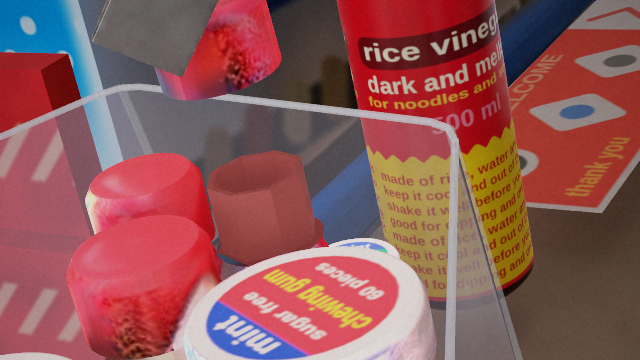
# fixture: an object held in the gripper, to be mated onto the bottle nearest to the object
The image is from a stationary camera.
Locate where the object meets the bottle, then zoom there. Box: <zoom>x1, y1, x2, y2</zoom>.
<zoom>90, 0, 350, 260</zoom>
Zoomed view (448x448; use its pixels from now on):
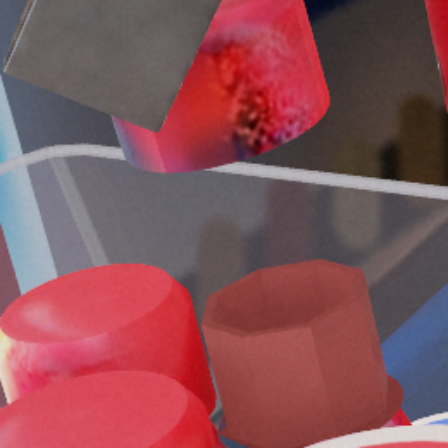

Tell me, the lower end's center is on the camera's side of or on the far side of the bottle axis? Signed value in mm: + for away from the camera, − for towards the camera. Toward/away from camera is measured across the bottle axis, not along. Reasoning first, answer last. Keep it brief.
Lower end at (227, 127), bottle at (282, 297)
Gap along the axis ≈ 23.0 mm
Pushed straight on, it lands at (264, 279)
Its miss has a component of 21.2 px away from the camera
Scale that way ≈ 2.84 px/mm
Offset = 21.2 / 2.84 = 7.5 mm
So: 7.5

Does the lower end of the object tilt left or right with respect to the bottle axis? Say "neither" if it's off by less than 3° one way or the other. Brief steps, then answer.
Lower end at (227, 127)
10 mm back along its center line: (207, 60)
If it were straight, that would be at (210, 58)
The difference has a component of 3.3 px left
At about 7.49 px/mm, that's 3.3 / 7.49 = 0.4 mm
Its top leans asin(0.4 / 10) = 2° that way, so its lower end points right
So: neither

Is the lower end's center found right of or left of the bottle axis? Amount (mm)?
1.9 mm left
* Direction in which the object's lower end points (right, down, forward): [0.24, 0.87, 0.43]
